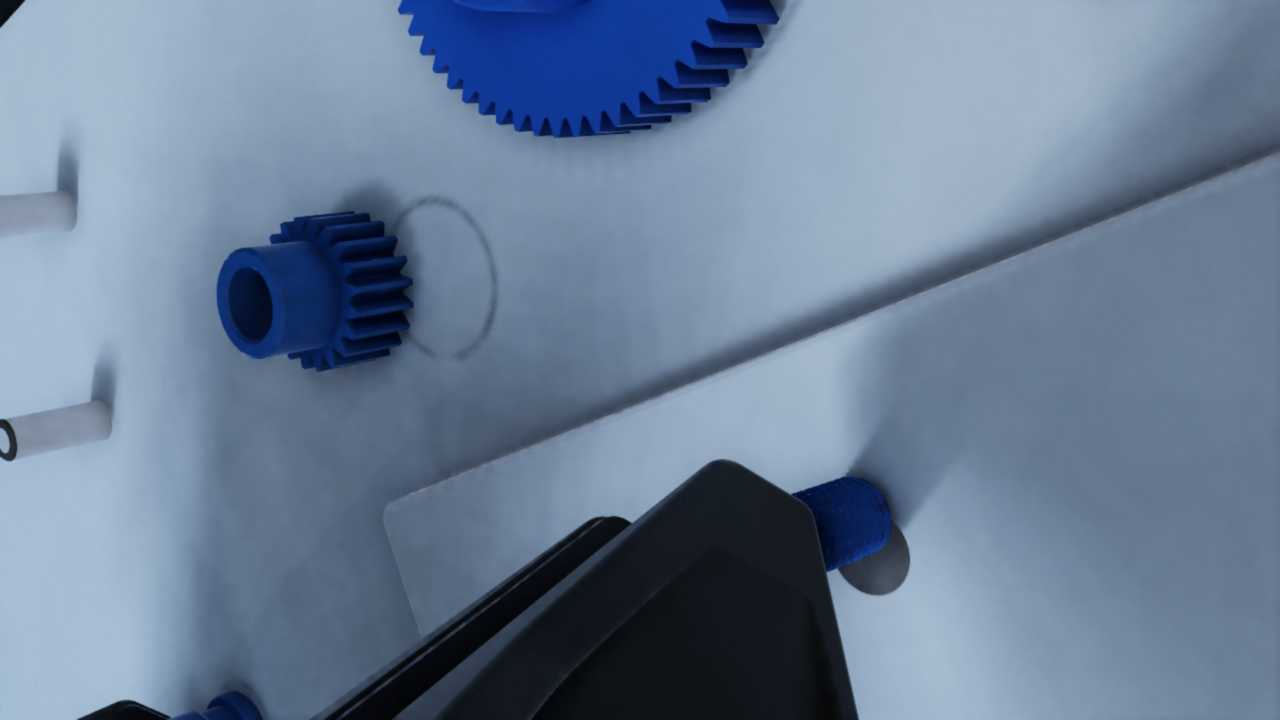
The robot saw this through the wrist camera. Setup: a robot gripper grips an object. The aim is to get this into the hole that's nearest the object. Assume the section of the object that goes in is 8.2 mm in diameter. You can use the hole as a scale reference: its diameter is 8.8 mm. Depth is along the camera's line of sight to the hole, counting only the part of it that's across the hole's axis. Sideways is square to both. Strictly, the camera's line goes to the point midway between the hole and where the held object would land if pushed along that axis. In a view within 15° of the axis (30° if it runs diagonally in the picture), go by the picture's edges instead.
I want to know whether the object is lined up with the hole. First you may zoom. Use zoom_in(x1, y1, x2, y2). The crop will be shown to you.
zoom_in(750, 350, 1070, 670)
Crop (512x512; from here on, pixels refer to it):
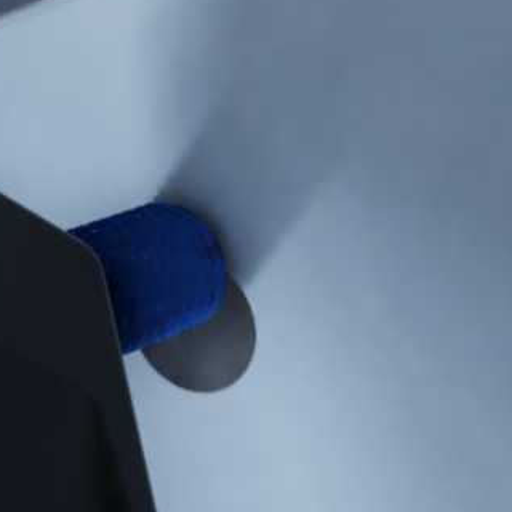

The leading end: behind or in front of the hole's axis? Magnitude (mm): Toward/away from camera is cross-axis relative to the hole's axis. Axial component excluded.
in front, 2.1 mm

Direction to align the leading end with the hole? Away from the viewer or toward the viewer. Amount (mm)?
away, 2.1 mm

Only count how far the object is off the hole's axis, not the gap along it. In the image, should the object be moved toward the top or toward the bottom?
Bottom

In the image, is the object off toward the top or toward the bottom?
Top

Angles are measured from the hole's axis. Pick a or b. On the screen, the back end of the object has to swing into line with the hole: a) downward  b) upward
a

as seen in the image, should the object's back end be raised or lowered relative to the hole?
it should be lowered.
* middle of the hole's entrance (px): (191,324)
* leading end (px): (171,264)
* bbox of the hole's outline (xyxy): [131, 255, 253, 391]
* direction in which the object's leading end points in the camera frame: [0.65, -0.11, 0.75]
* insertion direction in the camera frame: [0.63, -0.16, 0.76]
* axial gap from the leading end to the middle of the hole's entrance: 1.9 mm
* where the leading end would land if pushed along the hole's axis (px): (186,257)
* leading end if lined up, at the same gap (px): (176,331)
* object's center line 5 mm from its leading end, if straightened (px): (130,284)
